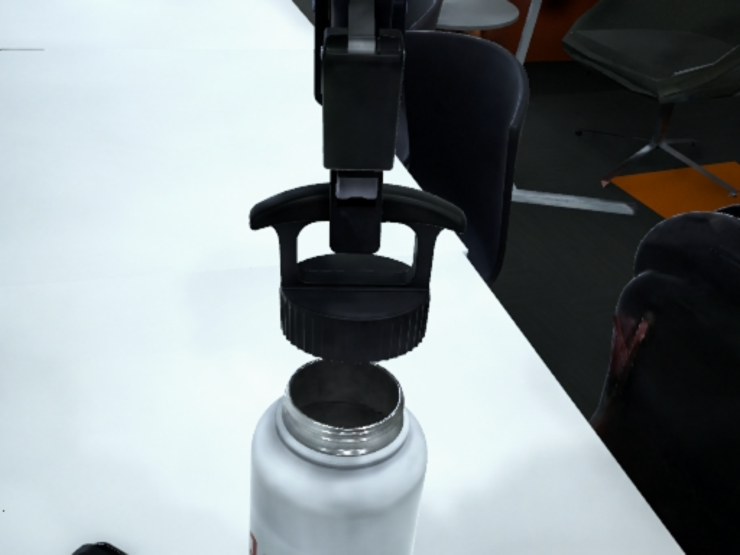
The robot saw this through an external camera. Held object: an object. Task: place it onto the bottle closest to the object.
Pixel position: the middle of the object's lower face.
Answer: [353, 325]
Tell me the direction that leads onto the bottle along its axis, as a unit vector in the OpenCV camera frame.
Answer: [-0.08, 0.85, 0.52]
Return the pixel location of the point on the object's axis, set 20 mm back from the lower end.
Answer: [355, 287]
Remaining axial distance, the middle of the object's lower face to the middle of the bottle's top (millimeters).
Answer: 38.2 mm
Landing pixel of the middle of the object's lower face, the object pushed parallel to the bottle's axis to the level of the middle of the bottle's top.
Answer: [347, 389]
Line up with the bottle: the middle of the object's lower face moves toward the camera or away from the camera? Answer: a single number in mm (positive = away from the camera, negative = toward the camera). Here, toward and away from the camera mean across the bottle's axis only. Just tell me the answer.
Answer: -0.6
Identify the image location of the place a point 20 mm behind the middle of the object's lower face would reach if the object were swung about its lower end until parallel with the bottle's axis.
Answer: [356, 289]
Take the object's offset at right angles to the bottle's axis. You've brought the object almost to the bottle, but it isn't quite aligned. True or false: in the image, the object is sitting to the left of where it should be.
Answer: False
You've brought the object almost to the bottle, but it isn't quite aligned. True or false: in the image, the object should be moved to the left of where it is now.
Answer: True
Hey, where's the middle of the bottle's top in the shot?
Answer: [345, 390]
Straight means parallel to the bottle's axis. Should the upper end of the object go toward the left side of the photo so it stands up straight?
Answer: No
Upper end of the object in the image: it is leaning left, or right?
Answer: left
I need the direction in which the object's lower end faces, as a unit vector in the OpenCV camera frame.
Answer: [-0.05, 0.90, 0.44]
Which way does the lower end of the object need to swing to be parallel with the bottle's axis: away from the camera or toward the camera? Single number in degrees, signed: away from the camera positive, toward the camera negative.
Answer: 5
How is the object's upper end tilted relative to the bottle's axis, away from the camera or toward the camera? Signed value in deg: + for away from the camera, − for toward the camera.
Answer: 5
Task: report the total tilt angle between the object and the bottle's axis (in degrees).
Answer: 6°
